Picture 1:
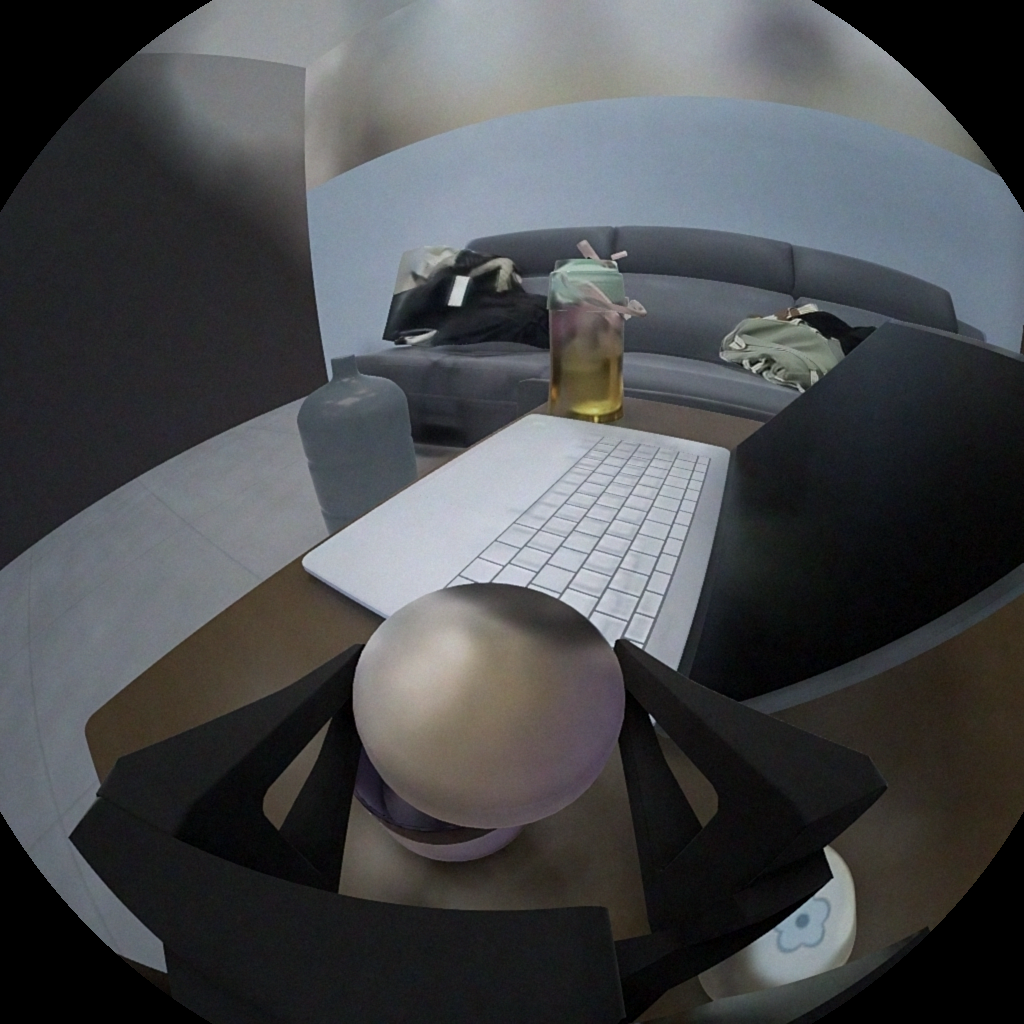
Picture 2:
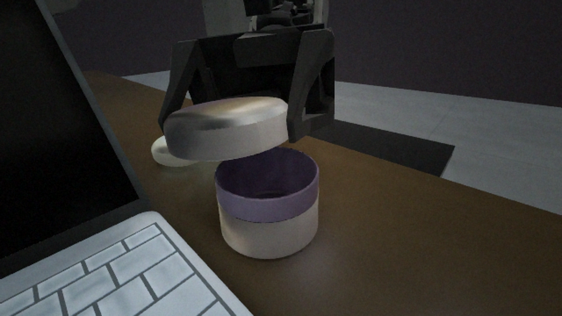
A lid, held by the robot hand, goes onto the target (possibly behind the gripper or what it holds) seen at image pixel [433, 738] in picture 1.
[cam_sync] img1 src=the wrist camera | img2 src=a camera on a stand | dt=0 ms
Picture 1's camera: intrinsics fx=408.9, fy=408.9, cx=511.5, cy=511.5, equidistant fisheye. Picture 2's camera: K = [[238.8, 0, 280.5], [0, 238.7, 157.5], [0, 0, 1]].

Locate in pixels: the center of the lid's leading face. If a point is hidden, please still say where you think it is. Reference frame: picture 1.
(488, 705)
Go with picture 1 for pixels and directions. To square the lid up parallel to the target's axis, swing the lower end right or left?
right
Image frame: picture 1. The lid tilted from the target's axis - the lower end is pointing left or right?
left
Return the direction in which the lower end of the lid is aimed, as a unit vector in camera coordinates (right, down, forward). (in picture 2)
[0.09, 0.91, 0.40]
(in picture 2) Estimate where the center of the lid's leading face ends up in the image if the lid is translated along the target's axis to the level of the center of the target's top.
(237, 166)
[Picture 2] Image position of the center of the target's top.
(267, 168)
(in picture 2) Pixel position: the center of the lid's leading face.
(233, 137)
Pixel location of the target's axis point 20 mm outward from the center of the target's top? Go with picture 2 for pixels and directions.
(265, 137)
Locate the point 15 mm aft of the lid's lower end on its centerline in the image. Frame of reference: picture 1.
(488, 677)
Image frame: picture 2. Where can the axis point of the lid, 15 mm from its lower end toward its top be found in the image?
(228, 112)
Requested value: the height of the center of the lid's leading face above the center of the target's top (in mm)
19.2 mm
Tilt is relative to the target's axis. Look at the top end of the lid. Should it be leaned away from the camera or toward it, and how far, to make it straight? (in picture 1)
Away from the camera, 5 degrees
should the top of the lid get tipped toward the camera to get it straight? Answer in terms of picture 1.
no
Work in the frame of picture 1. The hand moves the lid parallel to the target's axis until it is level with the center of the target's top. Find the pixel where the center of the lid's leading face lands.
(494, 736)
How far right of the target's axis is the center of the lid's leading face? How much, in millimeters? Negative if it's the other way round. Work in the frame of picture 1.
+18.5
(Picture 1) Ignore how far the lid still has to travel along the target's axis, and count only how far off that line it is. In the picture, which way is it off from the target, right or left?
right
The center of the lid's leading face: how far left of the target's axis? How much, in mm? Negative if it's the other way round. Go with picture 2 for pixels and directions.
+18.2
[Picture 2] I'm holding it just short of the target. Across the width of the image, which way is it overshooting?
To the left.
